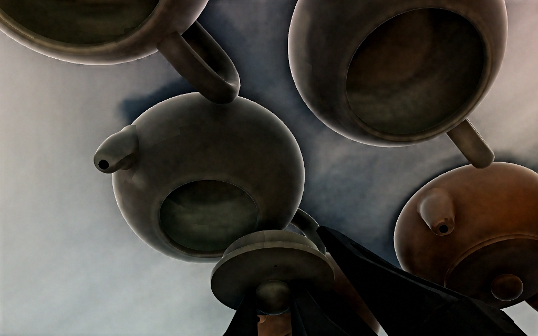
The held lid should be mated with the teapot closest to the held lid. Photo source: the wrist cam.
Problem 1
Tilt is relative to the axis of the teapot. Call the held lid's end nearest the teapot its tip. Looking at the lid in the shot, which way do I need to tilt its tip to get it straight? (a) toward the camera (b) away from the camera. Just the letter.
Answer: b
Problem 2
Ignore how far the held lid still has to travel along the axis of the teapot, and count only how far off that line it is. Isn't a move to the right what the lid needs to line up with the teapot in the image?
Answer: No
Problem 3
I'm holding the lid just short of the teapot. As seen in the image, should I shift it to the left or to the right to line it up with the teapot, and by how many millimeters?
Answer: To the left, 23 mm
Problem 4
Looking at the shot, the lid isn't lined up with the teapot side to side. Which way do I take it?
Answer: Left
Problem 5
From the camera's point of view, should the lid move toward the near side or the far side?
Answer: Toward the near side.
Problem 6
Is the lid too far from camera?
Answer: Yes
